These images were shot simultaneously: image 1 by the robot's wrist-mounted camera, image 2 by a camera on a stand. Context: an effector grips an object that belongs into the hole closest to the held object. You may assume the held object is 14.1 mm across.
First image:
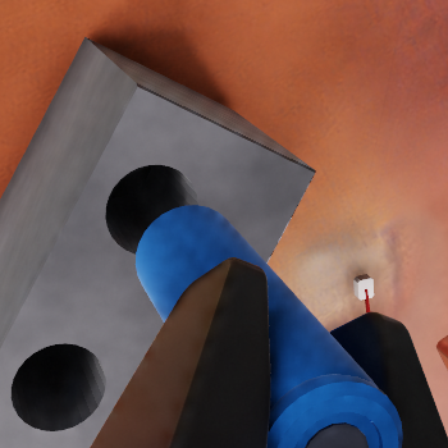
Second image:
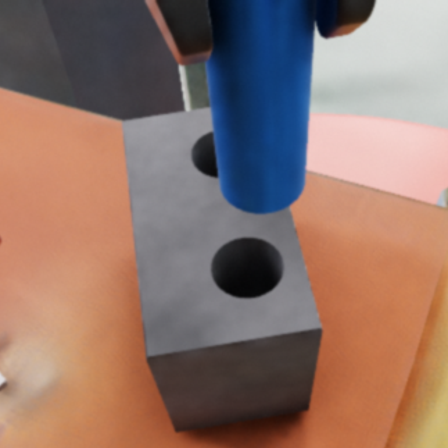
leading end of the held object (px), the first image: (185, 253)
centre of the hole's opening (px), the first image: (152, 210)
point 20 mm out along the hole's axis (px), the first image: (187, 255)
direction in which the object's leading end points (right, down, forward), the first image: [-0.33, -0.23, 0.92]
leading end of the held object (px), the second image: (262, 183)
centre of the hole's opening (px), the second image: (247, 267)
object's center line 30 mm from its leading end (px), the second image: (257, 14)
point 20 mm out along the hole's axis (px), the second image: (244, 202)
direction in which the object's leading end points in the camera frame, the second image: [0.07, 0.48, 0.88]
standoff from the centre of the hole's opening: 26.0 mm
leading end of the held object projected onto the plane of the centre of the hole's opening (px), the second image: (262, 271)
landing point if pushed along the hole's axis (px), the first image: (141, 194)
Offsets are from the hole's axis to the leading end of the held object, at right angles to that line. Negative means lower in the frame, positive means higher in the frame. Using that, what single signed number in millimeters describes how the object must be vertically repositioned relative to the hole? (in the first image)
-2.9 mm
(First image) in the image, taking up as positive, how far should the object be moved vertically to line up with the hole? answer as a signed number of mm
-2.9 mm
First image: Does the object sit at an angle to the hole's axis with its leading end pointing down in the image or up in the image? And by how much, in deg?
up, 1°
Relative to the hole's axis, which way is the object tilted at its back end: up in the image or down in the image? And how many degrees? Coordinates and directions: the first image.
down, 1°
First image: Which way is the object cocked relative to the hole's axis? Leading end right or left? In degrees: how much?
0°
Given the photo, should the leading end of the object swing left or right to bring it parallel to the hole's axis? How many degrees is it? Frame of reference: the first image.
0°
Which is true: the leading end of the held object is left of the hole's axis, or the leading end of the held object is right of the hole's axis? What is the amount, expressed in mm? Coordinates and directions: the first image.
left, 1.8 mm
